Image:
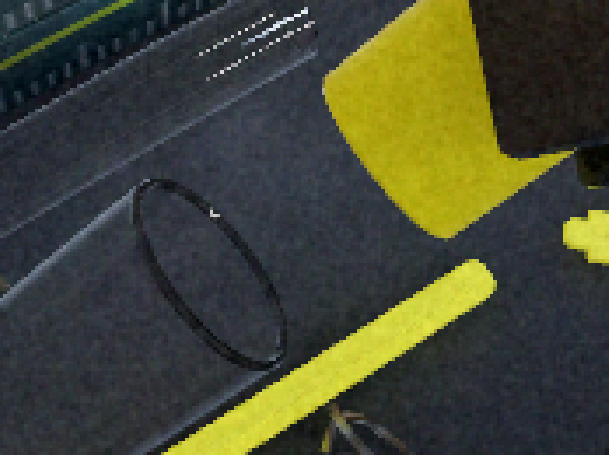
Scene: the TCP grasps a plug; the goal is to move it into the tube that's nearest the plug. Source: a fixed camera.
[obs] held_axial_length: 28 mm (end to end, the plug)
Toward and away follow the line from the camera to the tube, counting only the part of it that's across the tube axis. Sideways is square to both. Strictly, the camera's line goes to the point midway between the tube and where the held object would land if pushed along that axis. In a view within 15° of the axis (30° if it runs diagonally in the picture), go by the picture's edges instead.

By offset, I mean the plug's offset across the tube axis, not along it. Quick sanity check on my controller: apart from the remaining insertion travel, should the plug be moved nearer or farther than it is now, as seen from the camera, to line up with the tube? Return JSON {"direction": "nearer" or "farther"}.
{"direction": "nearer"}
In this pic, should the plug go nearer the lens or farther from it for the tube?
Nearer
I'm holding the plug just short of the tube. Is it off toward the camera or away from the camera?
It's off away from the camera.
